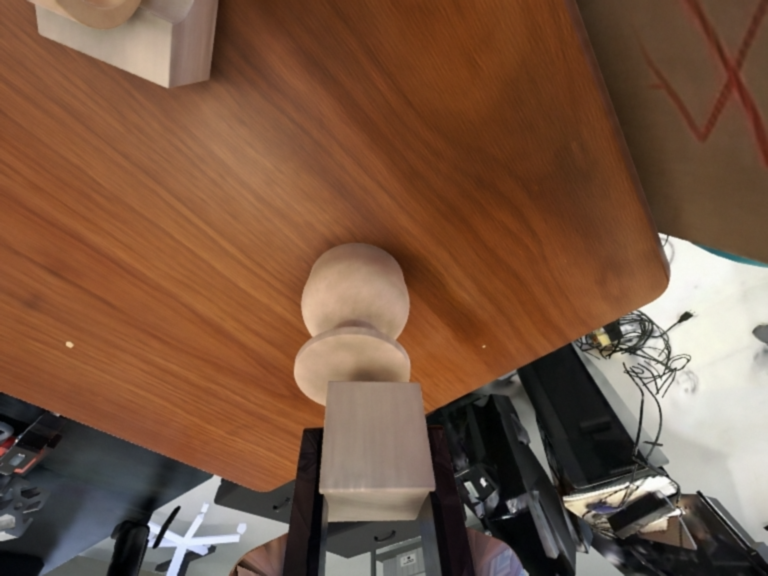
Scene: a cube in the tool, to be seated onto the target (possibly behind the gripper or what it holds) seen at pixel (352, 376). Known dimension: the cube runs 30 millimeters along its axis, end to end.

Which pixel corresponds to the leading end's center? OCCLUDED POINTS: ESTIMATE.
(370, 403)
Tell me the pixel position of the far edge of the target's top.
(352, 411)
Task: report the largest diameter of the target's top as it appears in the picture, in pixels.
117
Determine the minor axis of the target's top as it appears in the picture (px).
76
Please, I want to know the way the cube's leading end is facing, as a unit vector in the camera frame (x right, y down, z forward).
[-0.04, -0.68, 0.73]
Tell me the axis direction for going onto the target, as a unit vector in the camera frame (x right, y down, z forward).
[-0.04, -0.58, 0.81]
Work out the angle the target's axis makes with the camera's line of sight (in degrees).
51
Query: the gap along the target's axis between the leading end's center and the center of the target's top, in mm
9
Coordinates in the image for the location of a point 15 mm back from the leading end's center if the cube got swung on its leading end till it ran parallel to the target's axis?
(370, 448)
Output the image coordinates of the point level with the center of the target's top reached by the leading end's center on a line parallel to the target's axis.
(370, 380)
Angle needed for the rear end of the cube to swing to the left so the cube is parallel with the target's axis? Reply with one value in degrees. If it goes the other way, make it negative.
0
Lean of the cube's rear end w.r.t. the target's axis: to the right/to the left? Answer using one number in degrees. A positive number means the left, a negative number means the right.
0
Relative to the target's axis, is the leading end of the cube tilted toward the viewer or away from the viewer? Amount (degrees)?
7° toward
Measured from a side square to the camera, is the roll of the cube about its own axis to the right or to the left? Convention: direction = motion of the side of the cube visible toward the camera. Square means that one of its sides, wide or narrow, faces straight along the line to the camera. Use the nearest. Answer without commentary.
Right
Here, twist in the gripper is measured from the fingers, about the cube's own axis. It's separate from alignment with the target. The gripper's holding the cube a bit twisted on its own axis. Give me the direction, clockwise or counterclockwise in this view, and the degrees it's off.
Clockwise, 3°
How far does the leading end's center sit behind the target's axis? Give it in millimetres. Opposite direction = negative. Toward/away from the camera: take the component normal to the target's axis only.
2
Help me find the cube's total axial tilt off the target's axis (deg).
7
